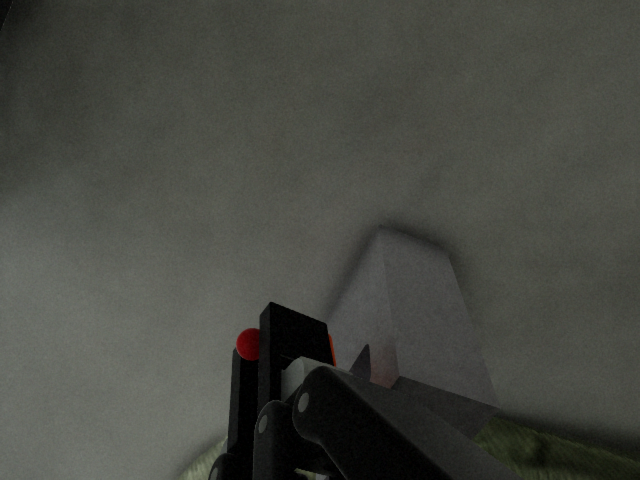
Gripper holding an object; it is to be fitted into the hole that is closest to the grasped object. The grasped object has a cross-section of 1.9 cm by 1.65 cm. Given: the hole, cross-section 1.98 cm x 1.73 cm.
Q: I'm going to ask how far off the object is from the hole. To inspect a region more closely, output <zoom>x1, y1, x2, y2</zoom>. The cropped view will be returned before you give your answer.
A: <zoom>210, 280, 410, 480</zoom>
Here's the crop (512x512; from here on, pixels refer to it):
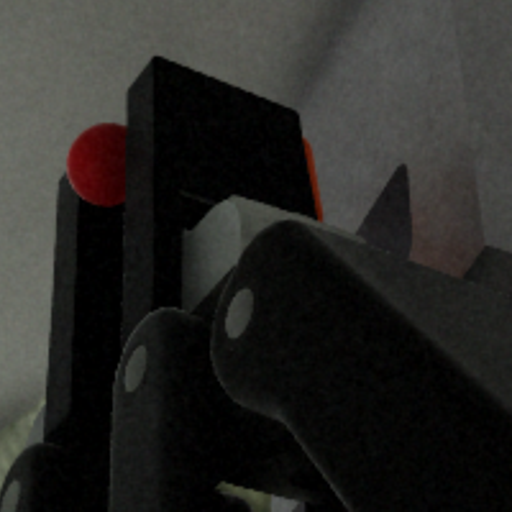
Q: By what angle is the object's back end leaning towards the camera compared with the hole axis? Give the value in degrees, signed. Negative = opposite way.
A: 13.6
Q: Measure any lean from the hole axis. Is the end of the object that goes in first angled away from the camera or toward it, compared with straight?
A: away
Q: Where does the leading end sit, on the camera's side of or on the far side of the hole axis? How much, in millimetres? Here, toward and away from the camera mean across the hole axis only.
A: far side, 3.1 mm
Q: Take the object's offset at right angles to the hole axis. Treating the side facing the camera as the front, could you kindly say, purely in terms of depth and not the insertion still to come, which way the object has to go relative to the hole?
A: Toward the front
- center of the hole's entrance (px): (376, 252)
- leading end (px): (286, 223)
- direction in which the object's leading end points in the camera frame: [0.84, 0.38, 0.39]
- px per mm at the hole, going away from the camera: 2.6
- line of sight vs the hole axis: 70.7°
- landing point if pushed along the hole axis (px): (369, 249)
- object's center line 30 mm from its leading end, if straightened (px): (65, 152)
